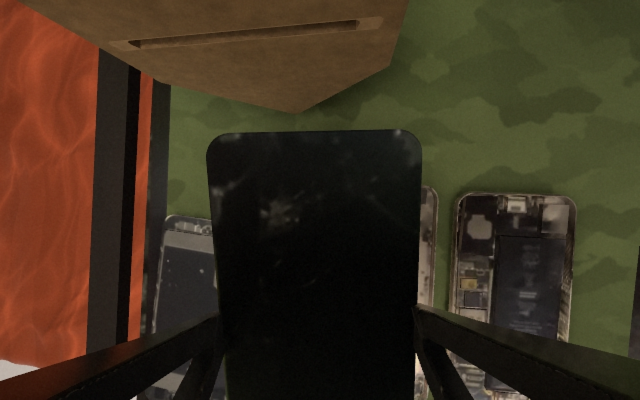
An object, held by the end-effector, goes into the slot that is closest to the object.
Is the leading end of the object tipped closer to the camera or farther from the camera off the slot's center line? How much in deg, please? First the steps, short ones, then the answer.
Leading end at x=313, y=130
50 mm back along its center line: x=317, y=270
If it were straight, that would be at x=316, y=276
The difference has a component of 5.3 px farther from the camera
At about 0.94 px/mm, that's 5.3 / 0.94 = 5.6 mm
Its rear end leans asin(5.6 / 50) = 6° that way, so its leading end points closer to the camera
=> Closer, 6°

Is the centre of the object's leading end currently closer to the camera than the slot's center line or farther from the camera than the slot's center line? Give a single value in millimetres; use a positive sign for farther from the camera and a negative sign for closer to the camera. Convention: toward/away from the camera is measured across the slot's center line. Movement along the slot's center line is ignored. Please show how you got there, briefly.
Leading end at x=313, y=130, slot at x=239, y=35
Gap along the axis ≈ 29.8 mm
Pushed straight in, it lands at x=312, y=41
Its miss has a component of 1.2 px farther from the camera
Scale that way ≈ 1.76 px/mm
Offset = 1.2 / 1.76 = 0.7 mm
=> +0.7

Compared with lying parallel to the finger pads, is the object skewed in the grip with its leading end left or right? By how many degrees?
0°

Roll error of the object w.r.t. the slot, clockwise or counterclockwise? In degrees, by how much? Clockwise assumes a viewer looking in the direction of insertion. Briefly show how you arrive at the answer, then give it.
Across its leading end, its midline runs from x=216, y=133 to x=410, y=128
Matched to the slot, that would run from x=221, y=134 to x=414, y=127
So it's rolled about 7° clockwise
=> Clockwise, 7°

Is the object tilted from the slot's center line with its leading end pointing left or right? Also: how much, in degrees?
Left, 1°
